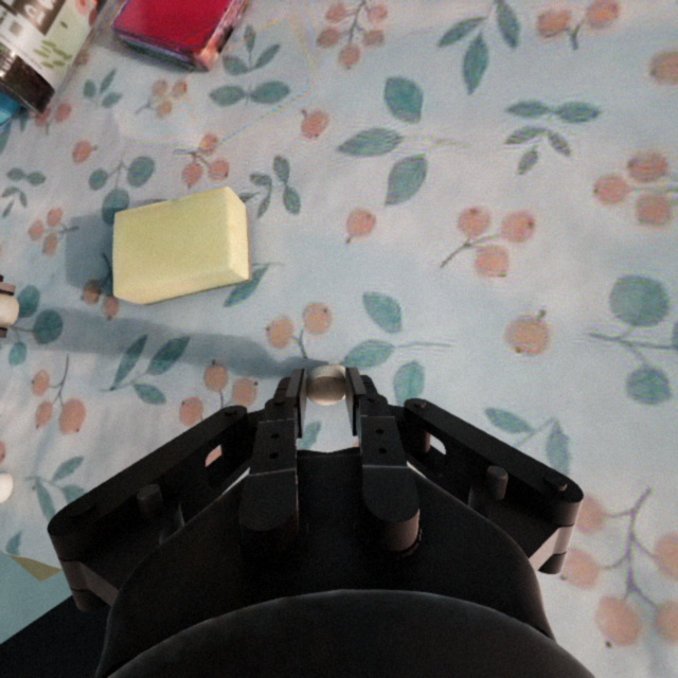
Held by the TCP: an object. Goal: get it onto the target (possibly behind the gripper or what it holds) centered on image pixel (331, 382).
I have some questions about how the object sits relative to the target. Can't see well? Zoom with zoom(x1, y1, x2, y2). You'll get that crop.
zoom(250, 340, 360, 450)
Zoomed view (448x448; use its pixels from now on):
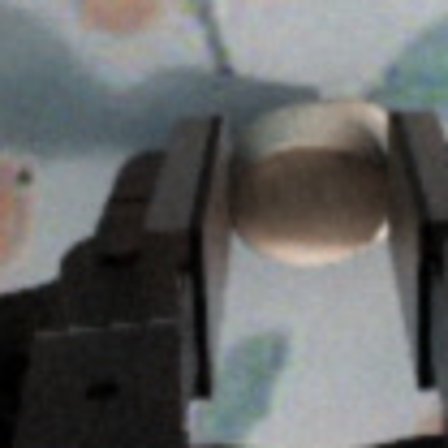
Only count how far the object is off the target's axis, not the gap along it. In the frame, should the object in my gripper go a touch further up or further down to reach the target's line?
down
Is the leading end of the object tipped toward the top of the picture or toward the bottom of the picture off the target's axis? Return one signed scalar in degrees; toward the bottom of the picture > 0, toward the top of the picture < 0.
-39
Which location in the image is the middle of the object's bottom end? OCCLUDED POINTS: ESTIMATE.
(307,164)
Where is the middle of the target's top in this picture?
(333,174)
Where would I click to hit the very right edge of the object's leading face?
(386,153)
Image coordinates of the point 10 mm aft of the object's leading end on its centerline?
(308,209)
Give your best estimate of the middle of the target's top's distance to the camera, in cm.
17.7 cm
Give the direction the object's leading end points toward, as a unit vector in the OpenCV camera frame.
[-0.06, -0.52, 0.85]
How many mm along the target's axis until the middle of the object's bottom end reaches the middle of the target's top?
Unclear when looking along the axis: probably 0 to 16 mm. A look from the side would settle it.
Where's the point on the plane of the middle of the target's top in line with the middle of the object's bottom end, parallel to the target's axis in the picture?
(323,162)
